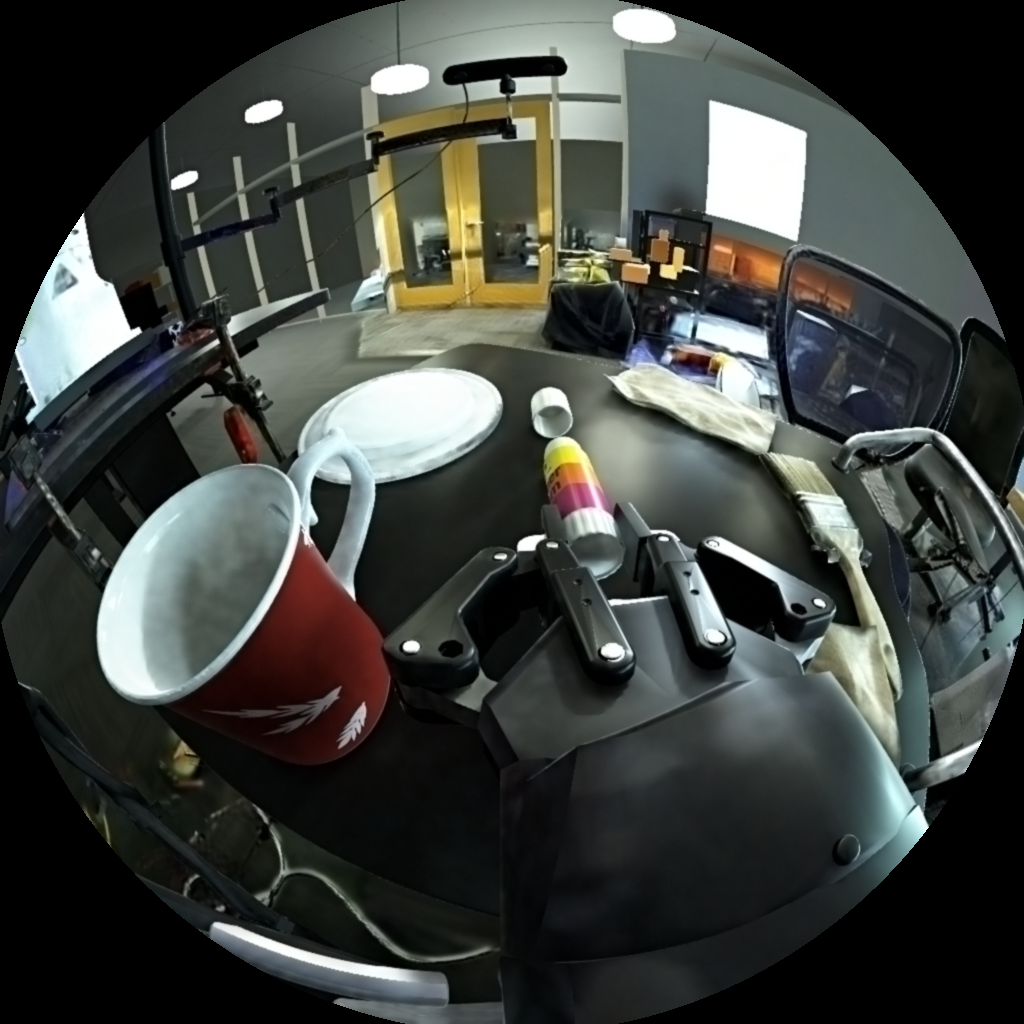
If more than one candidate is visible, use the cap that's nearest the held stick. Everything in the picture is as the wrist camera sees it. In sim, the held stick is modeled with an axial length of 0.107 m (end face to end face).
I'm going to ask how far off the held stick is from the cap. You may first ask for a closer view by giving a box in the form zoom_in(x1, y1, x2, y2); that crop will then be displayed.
zoom_in(450, 360, 650, 560)
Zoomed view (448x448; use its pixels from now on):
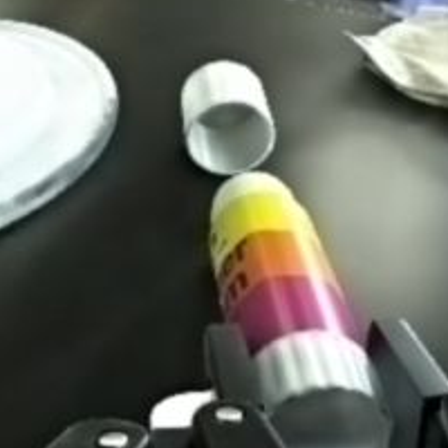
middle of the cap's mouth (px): (230, 137)
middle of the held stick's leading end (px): (251, 206)
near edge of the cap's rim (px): (223, 102)
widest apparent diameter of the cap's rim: 83 px
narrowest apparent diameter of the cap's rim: 70 px
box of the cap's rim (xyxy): [188, 101, 271, 171]
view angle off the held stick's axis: 26.7 degrees
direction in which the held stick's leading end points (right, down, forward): [-0.02, -0.57, 0.82]
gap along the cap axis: 36.3 mm
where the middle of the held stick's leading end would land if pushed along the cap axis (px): (238, 144)
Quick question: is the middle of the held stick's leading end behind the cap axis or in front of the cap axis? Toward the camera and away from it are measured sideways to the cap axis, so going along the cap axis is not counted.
behind
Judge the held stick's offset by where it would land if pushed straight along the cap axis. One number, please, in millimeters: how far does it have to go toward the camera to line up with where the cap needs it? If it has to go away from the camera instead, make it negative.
+3.3 mm
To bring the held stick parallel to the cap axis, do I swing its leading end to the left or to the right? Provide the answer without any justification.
right
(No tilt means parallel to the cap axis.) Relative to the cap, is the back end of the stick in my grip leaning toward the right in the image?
Yes
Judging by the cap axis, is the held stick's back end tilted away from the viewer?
no
